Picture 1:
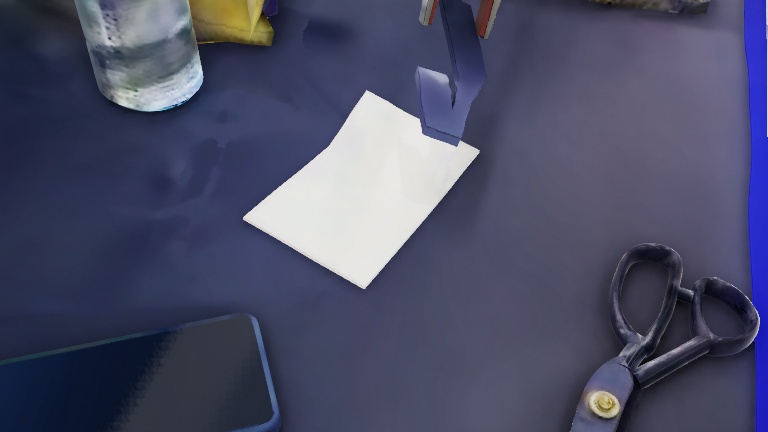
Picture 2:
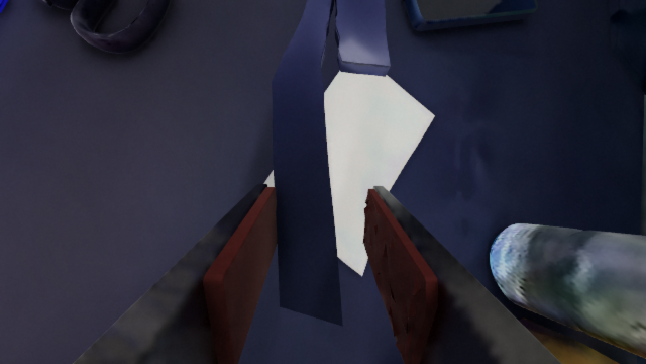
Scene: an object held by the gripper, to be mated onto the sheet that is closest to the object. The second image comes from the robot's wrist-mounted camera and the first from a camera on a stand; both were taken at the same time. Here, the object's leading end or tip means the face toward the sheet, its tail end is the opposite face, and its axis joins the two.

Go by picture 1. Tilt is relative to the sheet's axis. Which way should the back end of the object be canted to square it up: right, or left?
It should be canted left.

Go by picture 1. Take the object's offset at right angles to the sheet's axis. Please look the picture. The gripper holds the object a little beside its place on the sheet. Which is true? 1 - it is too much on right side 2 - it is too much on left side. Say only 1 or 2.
1

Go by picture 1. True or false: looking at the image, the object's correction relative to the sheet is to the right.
False

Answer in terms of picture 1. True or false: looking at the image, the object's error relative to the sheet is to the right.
True

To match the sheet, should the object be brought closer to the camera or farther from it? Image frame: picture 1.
Closer

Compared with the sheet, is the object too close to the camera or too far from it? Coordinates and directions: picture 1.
Too far

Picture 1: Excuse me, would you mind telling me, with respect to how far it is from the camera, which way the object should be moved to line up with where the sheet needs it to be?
Nearer the camera
